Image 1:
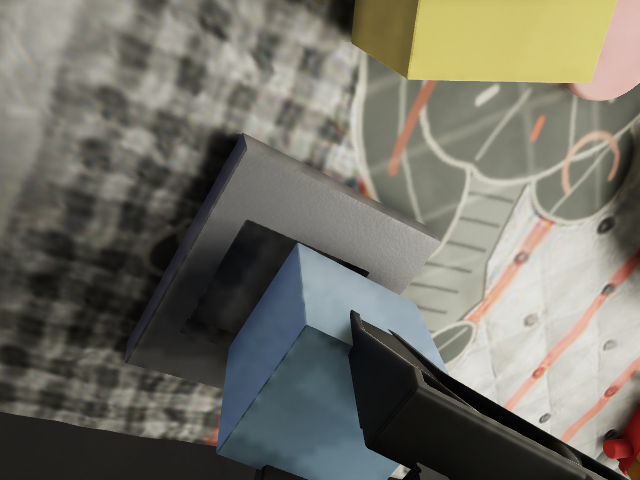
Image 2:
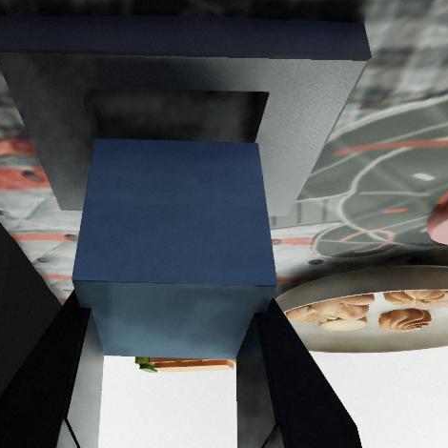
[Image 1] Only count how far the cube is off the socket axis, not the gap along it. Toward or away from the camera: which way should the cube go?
Toward the camera

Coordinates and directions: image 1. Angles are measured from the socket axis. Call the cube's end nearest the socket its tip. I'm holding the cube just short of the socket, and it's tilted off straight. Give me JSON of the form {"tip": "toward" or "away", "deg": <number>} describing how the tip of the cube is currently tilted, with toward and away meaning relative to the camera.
{"tip": "away", "deg": 7}

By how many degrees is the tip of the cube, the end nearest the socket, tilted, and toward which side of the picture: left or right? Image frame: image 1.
7° to the right

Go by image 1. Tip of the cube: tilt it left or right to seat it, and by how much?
Left by 7°

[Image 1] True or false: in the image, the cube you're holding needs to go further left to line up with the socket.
True

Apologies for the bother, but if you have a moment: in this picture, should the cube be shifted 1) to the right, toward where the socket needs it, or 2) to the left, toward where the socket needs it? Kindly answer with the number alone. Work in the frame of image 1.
2
